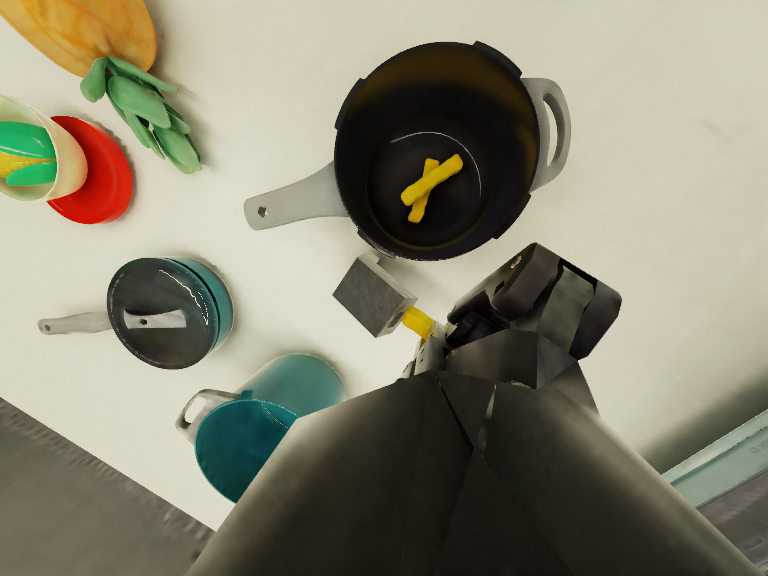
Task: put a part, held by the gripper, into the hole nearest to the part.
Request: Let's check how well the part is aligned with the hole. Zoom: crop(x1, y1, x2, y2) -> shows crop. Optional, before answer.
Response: crop(360, 270, 460, 370)
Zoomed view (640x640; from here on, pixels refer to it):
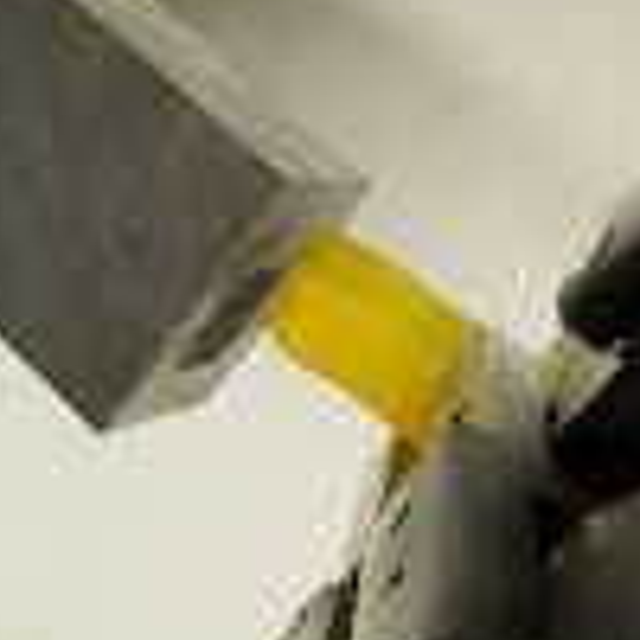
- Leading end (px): (289, 267)
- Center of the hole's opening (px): (230, 318)
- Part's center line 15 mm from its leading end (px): (399, 353)
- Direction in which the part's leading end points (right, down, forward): [-0.76, -0.59, 0.27]
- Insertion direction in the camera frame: [-0.70, -0.61, 0.36]
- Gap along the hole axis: 2 mm
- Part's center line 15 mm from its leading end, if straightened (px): (393, 357)
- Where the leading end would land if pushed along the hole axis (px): (273, 252)
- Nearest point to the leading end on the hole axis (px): (246, 332)
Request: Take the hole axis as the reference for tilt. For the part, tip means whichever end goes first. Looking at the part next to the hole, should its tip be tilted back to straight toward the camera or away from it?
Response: Its tip should be tilted back away from the camera.
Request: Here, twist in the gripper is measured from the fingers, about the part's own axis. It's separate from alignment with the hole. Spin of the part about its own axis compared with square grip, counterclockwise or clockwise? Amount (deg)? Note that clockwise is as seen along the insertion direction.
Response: Counterclockwise, 24.2°
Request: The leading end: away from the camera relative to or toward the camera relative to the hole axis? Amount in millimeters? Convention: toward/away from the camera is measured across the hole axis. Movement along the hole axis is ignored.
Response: Can't tell exactly from this view: probably between 14 mm toward and 1 mm toward. A closer look or another angle would help.
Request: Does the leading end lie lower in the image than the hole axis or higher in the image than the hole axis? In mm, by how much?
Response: Higher, 9 mm
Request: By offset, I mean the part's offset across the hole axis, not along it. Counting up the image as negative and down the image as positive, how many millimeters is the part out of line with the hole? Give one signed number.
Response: -9 mm
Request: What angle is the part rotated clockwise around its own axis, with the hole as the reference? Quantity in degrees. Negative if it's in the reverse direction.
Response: -23.7
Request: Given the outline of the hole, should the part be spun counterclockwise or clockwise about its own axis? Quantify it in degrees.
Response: Clockwise, 23.7°
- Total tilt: 6.3°
